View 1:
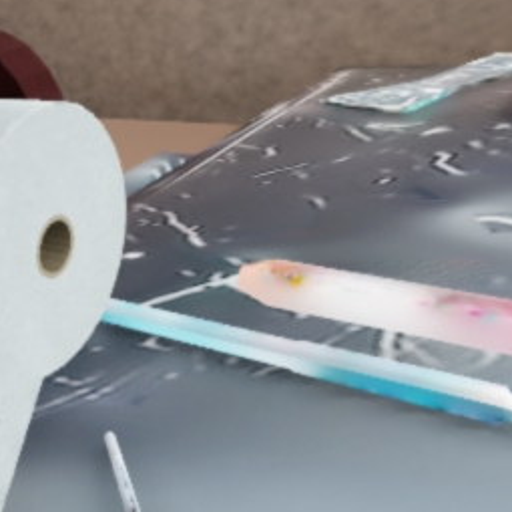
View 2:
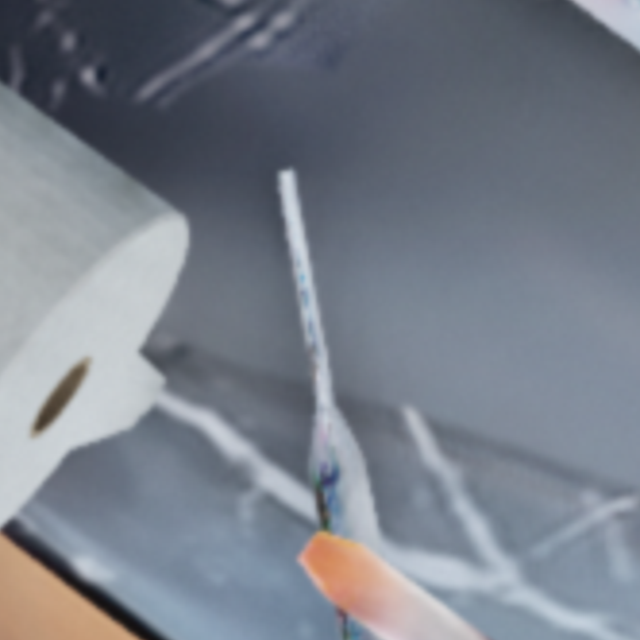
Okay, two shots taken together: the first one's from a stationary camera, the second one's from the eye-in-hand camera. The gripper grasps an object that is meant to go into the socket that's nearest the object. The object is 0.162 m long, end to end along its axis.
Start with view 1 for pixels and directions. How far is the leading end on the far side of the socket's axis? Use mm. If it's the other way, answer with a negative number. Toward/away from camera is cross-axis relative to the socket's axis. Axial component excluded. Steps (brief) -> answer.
View 1: leading end at [242, 277], socket at [55, 247]
View 2: leading end at [308, 544], socket at [60, 398]
Let g be the gap along the axis, d the offset away from view 1's camera, and s the offset downward in view 1
s ≈ -0.9 mm
In view 1 it looks 30.4 mm out along the axis: 0.83 g + 0.56 d = 30.4
In view 2 it looks -3.4 mm across the axis (down is positive): -0.97 d - 0.25 s = -3.4
Solving: g = 34.1 mm, d = 3.7 mm
Answer: +3.7

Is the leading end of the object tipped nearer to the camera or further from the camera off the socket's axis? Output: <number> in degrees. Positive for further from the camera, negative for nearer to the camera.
+1
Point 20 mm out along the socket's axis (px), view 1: [152, 265]
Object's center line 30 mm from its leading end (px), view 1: [463, 318]
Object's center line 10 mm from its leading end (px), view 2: [377, 596]
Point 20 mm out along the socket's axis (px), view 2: [194, 498]
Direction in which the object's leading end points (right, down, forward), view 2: [-0.80, -0.60, 0.01]
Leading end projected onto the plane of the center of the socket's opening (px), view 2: [75, 372]
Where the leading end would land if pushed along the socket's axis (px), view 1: [67, 244]

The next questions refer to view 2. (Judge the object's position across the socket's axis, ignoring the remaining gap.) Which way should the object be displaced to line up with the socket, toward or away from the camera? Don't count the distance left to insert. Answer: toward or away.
away

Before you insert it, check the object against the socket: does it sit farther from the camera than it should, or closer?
Closer
